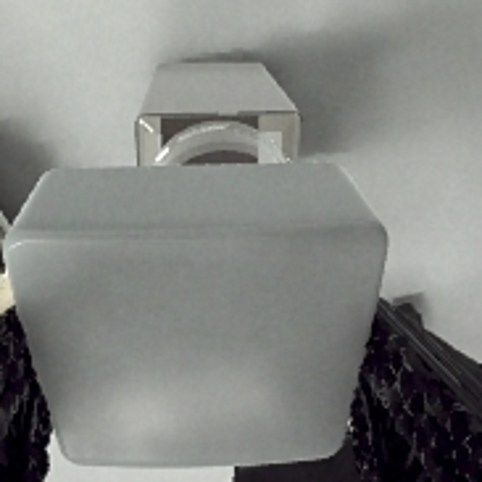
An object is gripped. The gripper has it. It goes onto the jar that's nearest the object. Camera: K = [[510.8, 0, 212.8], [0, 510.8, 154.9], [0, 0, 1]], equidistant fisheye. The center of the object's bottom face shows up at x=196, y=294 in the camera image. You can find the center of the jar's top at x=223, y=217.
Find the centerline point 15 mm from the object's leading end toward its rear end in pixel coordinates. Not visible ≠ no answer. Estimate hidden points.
x=198, y=343

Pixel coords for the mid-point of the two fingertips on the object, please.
x=198, y=316

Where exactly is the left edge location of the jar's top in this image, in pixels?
x=143, y=224

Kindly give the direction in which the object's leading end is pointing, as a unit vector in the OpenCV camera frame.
[-0.05, -0.37, 0.93]

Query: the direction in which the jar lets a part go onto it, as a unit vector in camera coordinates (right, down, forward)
[-0.04, -0.34, 0.94]

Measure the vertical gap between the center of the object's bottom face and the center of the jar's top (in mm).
59 mm

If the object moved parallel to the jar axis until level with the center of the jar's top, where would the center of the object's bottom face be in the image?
x=193, y=184

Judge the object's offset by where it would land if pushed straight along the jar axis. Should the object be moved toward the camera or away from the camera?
away from the camera

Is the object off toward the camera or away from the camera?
toward the camera

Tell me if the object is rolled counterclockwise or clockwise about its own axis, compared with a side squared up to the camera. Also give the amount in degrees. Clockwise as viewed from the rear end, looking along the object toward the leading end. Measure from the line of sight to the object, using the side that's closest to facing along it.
0°
